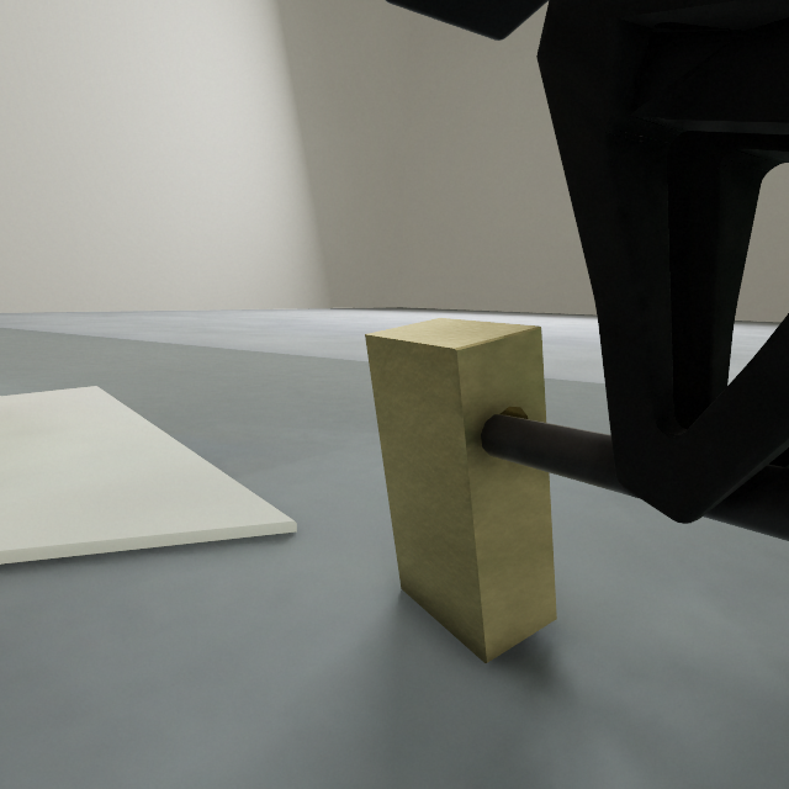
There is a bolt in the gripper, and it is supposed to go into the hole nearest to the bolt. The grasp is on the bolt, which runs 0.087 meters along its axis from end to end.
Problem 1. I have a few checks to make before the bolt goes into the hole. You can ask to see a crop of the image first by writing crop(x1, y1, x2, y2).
crop(450, 360, 680, 590)
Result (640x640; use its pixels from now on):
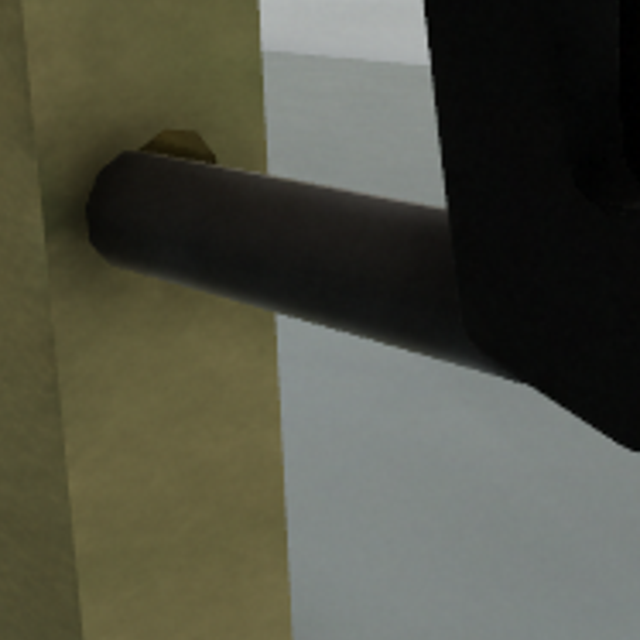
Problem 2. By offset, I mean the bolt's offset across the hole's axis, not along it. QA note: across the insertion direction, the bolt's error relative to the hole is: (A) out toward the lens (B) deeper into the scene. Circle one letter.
A
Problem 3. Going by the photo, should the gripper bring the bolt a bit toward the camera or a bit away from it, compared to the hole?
A bit away from the camera, 6 mm.
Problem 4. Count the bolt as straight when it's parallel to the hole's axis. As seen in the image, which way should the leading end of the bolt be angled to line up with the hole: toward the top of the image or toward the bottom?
top
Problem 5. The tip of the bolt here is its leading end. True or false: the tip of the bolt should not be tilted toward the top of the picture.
False
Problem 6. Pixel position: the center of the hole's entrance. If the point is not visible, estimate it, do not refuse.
(169, 194)
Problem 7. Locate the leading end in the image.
(130, 208)
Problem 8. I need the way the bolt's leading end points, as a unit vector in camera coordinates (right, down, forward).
[-0.53, -0.10, 0.84]
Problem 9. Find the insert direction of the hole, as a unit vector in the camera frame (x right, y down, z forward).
[-0.52, -0.17, 0.84]
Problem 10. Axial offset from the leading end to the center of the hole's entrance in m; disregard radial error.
0.001 m
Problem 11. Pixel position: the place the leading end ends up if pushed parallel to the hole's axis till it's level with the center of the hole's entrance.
(120, 205)
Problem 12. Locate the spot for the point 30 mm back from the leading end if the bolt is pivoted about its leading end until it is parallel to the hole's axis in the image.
(399, 300)
